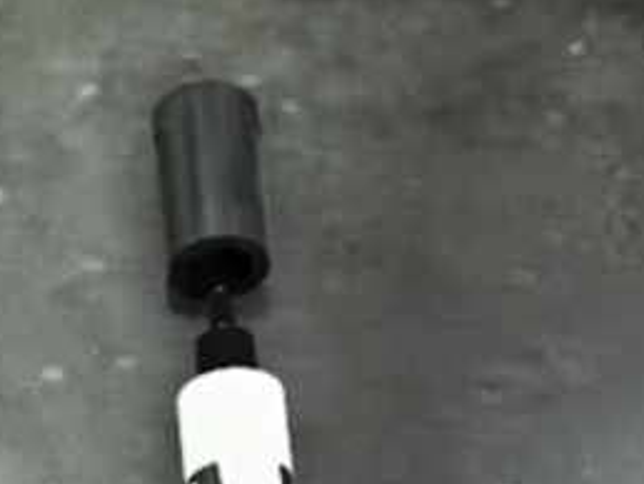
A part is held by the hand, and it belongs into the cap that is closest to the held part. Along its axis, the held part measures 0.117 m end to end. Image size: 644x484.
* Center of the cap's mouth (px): (219, 269)
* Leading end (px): (218, 287)
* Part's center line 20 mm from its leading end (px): (229, 393)
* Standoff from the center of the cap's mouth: 2.2 mm
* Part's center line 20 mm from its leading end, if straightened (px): (229, 393)
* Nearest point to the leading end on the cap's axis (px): (220, 280)
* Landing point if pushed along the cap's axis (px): (217, 276)
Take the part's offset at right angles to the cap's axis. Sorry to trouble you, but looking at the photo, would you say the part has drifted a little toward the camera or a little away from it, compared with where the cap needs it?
away
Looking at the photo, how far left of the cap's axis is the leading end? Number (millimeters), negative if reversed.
0.4
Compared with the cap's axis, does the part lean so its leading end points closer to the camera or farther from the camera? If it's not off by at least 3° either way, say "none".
none
